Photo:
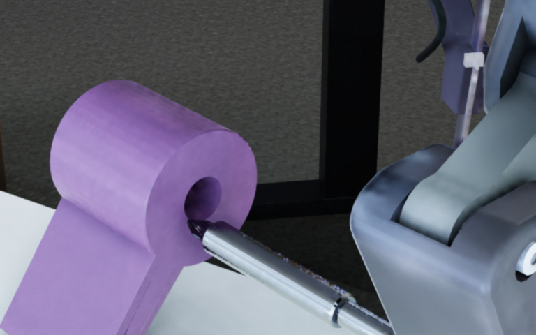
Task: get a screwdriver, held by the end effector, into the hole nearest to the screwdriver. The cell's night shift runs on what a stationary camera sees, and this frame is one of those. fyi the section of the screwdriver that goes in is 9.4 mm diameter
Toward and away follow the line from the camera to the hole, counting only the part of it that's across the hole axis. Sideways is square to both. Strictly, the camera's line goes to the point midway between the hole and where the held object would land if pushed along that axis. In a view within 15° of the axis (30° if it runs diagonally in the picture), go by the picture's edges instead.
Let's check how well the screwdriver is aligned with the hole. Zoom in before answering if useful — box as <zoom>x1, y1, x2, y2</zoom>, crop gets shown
<zoom>100, 120, 270, 290</zoom>
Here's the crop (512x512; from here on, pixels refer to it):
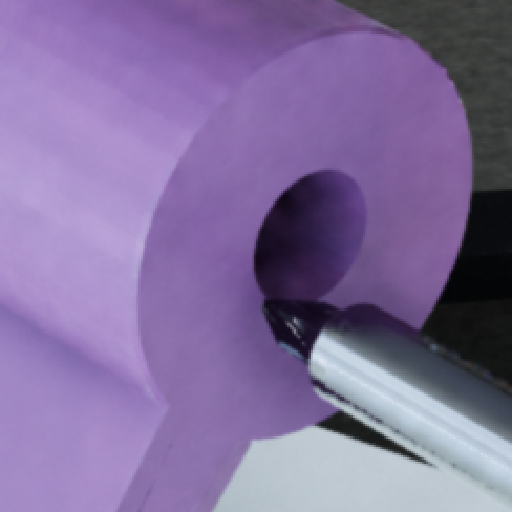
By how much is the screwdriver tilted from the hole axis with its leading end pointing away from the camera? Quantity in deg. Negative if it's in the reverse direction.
0
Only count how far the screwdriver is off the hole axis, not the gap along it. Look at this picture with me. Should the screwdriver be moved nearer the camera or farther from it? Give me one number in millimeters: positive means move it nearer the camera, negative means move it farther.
-2 mm
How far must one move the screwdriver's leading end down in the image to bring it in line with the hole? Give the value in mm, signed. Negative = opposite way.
-7
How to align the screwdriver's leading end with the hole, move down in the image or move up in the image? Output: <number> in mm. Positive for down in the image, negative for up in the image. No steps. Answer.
-7
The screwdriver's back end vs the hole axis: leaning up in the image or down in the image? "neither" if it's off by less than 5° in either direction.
neither
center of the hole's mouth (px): [310, 238]
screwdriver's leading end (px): [266, 302]
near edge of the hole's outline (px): [267, 213]
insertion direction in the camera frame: [-0.68, -0.35, 0.64]
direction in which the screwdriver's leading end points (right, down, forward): [-0.68, -0.35, 0.64]
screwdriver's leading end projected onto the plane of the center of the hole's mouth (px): [260, 299]
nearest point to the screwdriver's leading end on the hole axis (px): [315, 241]
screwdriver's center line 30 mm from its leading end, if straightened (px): [490, 435]
